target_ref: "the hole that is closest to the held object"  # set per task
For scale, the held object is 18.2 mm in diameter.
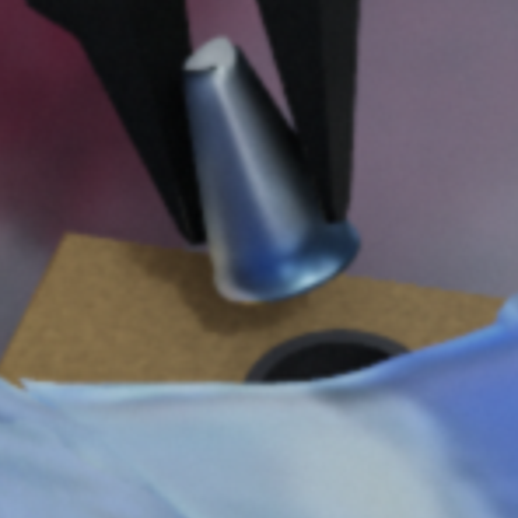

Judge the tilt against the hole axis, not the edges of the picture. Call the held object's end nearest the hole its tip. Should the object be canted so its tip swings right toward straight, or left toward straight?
Left

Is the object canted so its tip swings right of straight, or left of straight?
Right

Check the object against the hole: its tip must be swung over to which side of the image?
Left

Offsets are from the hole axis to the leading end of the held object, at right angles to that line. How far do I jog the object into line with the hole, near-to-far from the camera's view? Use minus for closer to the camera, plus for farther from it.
-12.3 mm

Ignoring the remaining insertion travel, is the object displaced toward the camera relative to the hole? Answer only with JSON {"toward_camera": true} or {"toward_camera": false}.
{"toward_camera": false}

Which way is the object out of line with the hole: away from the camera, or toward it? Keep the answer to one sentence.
It is out of line away from the camera.

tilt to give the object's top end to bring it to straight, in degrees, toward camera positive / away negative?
+16.1°

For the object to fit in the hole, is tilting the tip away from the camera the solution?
Yes

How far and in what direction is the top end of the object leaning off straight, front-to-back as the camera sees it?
16.1° away from the camera

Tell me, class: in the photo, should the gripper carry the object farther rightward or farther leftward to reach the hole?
It should carry it farther rightward.

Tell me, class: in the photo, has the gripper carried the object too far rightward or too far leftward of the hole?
It has carried it too far leftward.
